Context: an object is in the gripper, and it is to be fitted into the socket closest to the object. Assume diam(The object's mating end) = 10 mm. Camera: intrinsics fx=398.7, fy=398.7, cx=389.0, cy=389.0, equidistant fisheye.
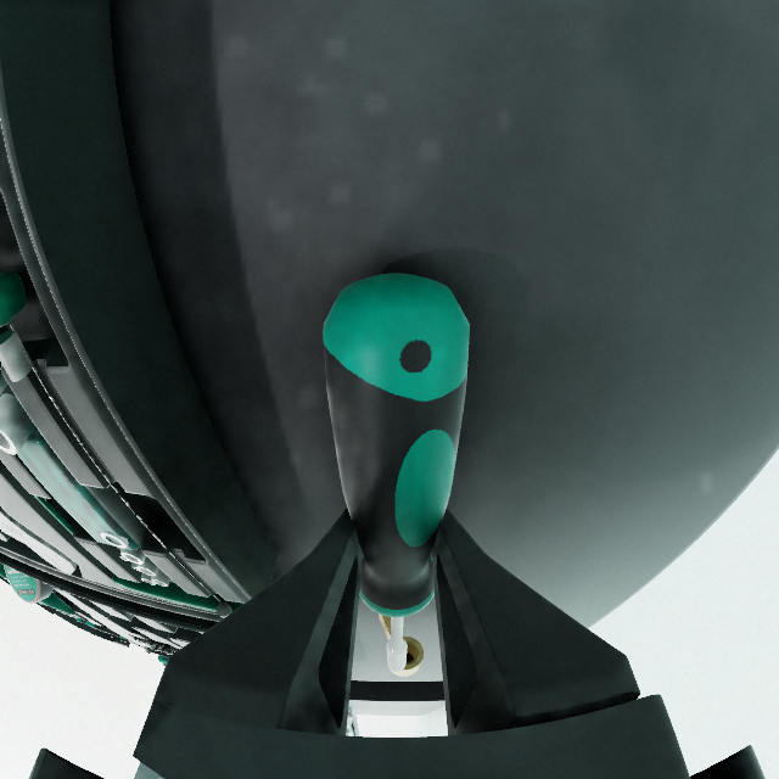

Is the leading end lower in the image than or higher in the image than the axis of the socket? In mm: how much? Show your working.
Leading end at (396, 663), socket at (405, 652)
Gap along the axis ≈ 3.7 mm
Pushed straight in, it lands at (396, 664)
Its miss has a component of 11.4 px toward the bottom of the picture
Scale that way ≈ 1.63 px/mm
Offset = 11.4 / 1.63 = 7.0 mm
Final answer: 7.0 mm lower
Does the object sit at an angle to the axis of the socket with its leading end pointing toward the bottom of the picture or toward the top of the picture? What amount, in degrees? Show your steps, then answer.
Leading end at (396, 663)
50 mm back along its center line: (397, 634)
If it were straight, that would be at (397, 647)
The difference has a component of 12.7 px toward the top of the picture
At about 2.06 px/mm, that's 12.7 / 2.06 = 6.2 mm
Its rear end leans asin(6.2 / 50) = 7° that way, so its leading end points toward the bottom of the picture
Final answer: 7° down
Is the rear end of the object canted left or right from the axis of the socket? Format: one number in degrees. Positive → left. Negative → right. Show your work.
Leading end at (396, 663)
50 mm back along its center line: (397, 634)
If it were straight, that would be at (397, 647)
The difference has a component of 0.0 px right
At about 2.26 px/mm, that's 0.0 / 2.26 = 0.0 mm
Its rear end leans asin(0.0 / 50) = 0° that way
Final answer: 0
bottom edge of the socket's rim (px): (405, 663)
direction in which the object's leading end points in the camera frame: [0.01, 0.82, 0.57]
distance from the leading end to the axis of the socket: 8.5 mm
